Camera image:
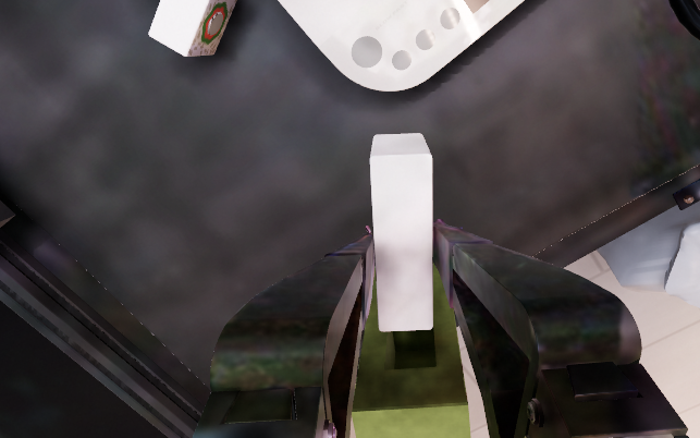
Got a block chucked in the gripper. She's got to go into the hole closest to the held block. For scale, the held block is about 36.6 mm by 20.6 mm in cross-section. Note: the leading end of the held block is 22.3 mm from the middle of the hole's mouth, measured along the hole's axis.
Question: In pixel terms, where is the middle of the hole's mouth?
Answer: [410, 335]

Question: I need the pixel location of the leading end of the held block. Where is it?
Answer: [404, 302]

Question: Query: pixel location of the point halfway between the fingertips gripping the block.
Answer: [401, 233]

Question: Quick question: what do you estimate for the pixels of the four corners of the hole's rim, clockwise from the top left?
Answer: [389, 310], [432, 307], [436, 366], [384, 370]

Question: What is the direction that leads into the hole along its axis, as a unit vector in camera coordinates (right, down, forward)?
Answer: [0.12, 0.94, 0.32]

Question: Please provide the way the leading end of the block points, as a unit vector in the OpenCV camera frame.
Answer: [0.03, 0.96, 0.29]

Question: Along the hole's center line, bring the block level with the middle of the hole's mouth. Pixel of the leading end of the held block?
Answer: [409, 344]

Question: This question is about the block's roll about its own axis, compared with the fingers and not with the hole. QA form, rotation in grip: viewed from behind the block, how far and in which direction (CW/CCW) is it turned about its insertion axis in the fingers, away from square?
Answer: 2° CW

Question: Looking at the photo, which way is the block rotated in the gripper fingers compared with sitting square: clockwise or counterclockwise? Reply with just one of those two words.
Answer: clockwise

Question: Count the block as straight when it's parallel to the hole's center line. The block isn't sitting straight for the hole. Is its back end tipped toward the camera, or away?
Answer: Away

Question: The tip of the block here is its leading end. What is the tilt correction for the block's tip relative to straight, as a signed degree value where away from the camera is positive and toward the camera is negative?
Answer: +2°

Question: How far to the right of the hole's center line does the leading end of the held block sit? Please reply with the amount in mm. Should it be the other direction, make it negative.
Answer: -0.8

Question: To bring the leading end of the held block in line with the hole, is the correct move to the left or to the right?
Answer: Right

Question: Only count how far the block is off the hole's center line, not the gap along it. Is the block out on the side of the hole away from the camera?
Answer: No

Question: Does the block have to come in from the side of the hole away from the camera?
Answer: No

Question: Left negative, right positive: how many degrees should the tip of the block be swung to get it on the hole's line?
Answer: 5°

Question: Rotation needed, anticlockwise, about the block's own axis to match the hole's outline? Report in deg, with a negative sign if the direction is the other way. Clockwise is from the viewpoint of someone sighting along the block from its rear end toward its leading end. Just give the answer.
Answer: -4

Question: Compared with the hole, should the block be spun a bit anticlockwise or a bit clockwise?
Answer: clockwise
